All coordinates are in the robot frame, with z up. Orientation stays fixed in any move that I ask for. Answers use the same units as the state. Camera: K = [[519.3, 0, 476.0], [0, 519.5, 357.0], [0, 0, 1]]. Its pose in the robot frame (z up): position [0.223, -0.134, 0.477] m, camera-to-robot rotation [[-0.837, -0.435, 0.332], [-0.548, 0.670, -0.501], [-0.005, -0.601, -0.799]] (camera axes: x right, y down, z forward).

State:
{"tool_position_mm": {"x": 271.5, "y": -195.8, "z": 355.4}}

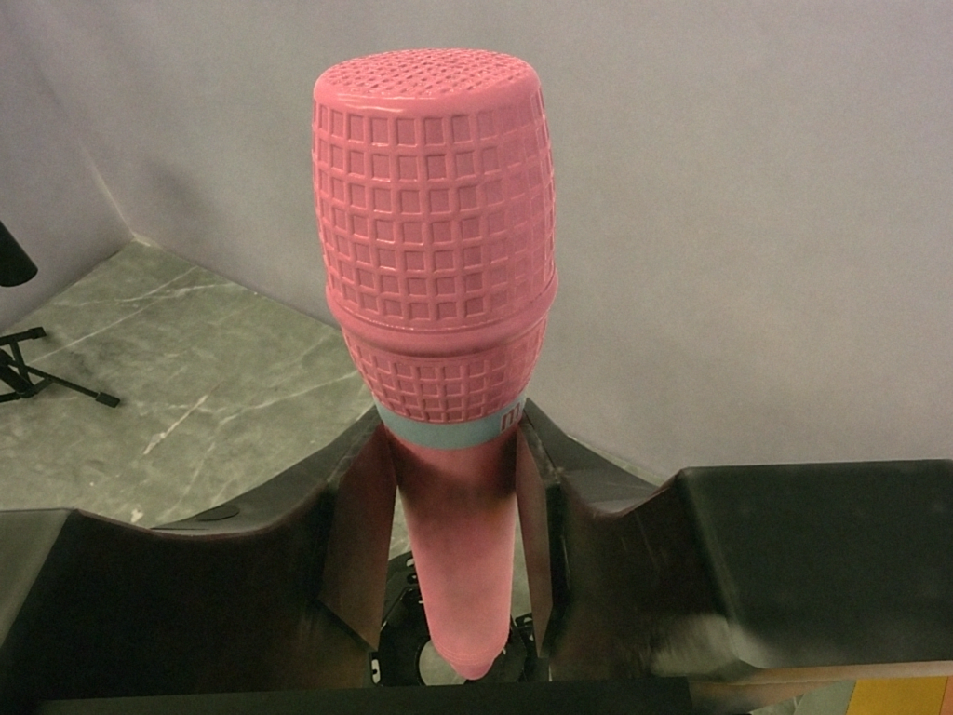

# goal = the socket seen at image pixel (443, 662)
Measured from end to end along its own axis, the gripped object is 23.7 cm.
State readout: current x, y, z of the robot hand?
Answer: {"x": 271.5, "y": -195.8, "z": 355.4}
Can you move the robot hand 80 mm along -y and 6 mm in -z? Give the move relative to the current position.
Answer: {"x": 0.0, "y": -80.0, "z": -6.0}
